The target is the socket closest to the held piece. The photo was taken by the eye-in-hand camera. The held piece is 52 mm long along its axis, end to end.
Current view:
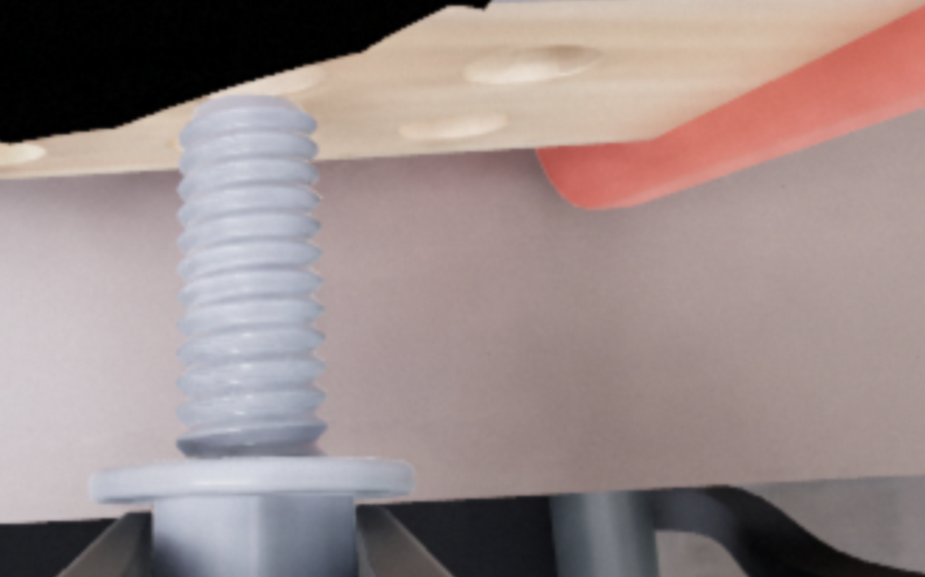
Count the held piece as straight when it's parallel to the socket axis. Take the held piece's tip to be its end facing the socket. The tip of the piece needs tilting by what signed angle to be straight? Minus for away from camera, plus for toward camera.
+7°

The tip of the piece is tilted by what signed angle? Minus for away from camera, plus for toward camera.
-7°

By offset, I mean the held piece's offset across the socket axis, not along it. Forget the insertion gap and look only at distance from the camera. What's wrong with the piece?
Too close to the camera.

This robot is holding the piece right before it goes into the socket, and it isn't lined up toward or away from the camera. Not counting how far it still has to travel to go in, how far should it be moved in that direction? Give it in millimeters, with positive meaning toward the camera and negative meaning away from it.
-3.9 mm

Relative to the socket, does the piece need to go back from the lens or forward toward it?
Back from the lens, 3.9 mm.

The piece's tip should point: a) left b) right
a

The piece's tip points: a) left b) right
b
